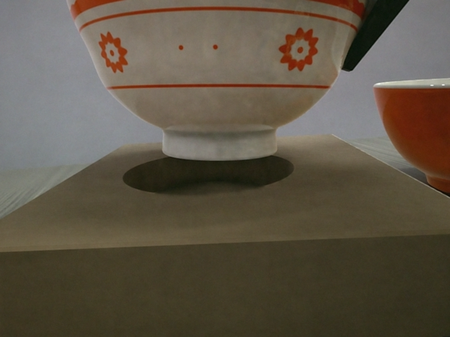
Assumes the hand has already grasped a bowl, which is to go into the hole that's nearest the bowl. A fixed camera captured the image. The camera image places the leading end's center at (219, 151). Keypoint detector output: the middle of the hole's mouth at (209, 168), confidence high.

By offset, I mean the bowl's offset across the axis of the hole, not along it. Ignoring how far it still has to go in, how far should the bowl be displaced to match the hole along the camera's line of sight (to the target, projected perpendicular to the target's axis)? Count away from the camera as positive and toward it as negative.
-8 mm
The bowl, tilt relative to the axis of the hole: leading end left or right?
Left
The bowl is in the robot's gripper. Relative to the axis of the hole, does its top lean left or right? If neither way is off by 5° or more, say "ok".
ok
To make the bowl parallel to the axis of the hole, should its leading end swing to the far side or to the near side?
Far side
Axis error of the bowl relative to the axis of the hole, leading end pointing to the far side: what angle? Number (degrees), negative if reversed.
-3
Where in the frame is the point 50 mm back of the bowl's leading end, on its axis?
(219, 33)
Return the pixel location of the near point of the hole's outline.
(208, 194)
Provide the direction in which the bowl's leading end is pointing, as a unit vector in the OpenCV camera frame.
[0.00, 0.98, 0.19]
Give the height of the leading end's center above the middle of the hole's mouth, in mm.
5 mm
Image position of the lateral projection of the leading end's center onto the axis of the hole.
(208, 155)
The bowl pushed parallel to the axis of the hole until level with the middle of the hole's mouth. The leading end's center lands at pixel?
(220, 163)
